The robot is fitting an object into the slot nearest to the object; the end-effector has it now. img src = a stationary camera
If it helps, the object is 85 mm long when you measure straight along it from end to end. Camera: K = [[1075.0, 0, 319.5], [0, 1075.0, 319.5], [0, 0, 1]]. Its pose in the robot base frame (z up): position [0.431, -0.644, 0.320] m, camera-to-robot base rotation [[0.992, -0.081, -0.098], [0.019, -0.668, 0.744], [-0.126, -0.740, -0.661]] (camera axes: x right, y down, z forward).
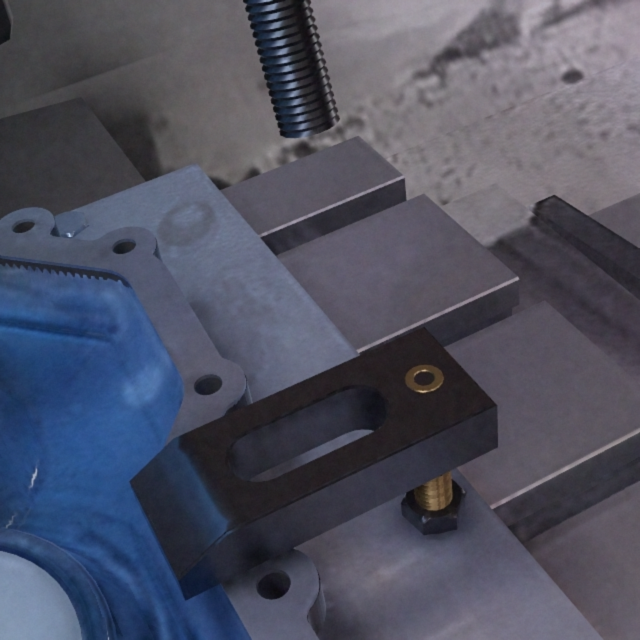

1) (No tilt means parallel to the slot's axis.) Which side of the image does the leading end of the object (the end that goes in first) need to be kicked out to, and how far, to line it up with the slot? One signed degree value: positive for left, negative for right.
5°
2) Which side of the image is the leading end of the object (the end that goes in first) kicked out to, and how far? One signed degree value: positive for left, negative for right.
-5°
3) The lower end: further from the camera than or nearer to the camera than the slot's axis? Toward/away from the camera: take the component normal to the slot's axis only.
Further
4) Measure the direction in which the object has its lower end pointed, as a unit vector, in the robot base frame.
[0.12, -0.20, -0.97]
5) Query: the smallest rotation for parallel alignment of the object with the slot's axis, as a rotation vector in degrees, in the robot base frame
[11, 7, 0]
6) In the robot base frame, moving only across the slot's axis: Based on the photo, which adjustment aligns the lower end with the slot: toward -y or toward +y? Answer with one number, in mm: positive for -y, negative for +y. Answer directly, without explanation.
+16
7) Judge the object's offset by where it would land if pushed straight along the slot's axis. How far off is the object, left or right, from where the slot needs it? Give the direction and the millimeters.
13 mm right
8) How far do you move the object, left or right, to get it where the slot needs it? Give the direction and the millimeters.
13 mm left
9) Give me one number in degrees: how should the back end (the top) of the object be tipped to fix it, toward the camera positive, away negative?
+12°
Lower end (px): (309, 125)
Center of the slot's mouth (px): (310, 431)
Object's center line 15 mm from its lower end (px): (293, 64)
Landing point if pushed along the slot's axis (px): (350, 388)
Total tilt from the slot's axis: 13 degrees
